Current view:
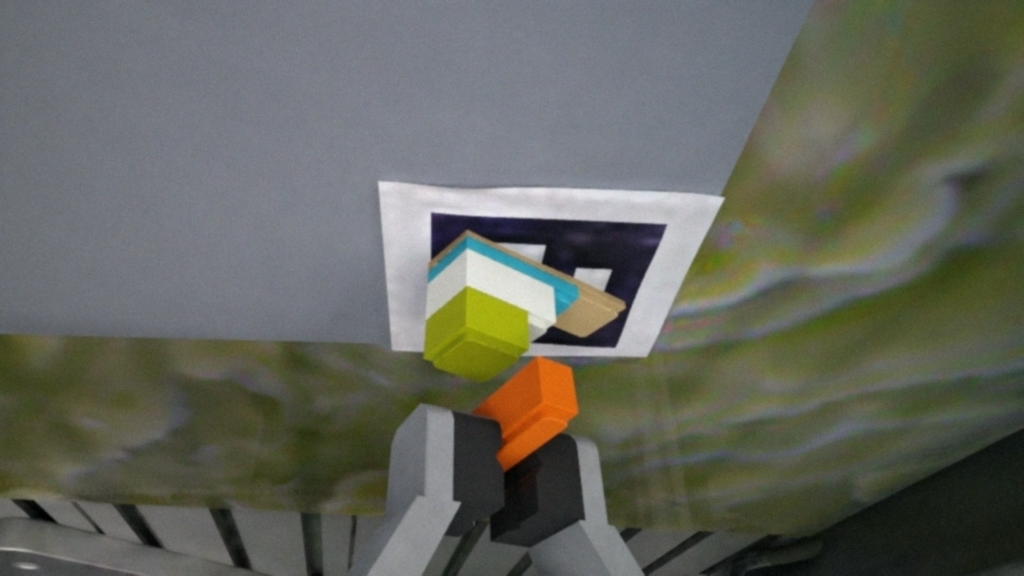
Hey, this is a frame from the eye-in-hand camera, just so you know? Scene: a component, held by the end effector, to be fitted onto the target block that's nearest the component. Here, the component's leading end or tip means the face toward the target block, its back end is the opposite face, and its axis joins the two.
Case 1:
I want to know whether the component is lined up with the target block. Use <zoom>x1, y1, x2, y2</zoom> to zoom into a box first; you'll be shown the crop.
<zoom>370, 220, 630, 480</zoom>
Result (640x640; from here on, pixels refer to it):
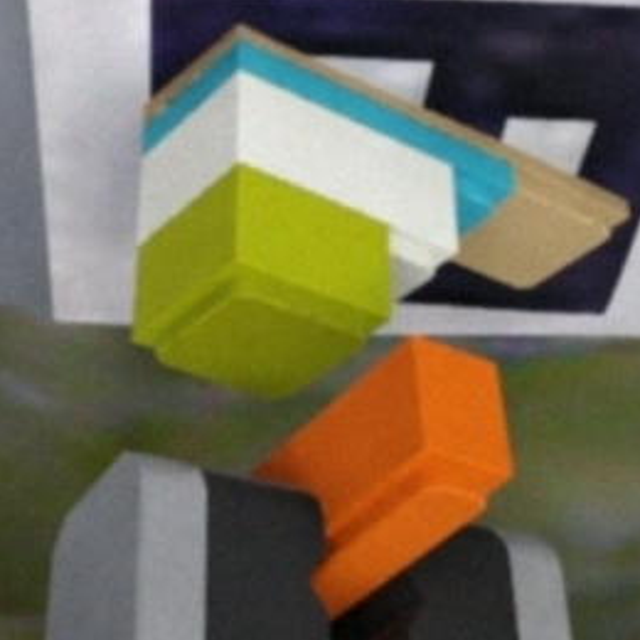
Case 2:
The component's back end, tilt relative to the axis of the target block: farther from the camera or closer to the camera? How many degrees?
Closer, 5°
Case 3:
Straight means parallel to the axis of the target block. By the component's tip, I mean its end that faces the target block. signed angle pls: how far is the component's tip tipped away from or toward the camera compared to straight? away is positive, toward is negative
+5°
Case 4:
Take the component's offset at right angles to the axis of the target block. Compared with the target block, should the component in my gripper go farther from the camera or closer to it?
It should go farther from the camera.
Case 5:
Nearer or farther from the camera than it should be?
nearer
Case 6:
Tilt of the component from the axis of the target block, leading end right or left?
Left
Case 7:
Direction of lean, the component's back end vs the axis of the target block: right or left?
Right
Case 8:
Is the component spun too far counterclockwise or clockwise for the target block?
Counterclockwise
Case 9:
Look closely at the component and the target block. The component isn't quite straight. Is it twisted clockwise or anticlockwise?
anticlockwise
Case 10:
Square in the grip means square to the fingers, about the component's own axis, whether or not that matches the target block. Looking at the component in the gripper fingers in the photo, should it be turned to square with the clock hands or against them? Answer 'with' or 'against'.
against
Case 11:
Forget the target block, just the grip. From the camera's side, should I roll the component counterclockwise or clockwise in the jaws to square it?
counterclockwise
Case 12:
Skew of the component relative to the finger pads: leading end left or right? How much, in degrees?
0°
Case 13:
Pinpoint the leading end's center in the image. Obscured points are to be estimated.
(332, 449)
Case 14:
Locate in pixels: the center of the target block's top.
(260, 350)
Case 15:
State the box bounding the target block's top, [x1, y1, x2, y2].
[144, 289, 378, 405]
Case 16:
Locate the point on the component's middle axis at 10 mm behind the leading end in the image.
(341, 565)
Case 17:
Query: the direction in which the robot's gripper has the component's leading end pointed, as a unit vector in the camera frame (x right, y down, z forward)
[-0.07, -0.75, 0.65]
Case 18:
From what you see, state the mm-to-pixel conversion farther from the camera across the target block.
6.0
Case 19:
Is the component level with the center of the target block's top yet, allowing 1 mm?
No
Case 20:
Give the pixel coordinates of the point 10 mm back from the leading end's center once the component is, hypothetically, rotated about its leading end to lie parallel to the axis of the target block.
(334, 571)
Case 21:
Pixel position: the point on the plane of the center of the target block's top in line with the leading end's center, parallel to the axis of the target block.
(330, 339)
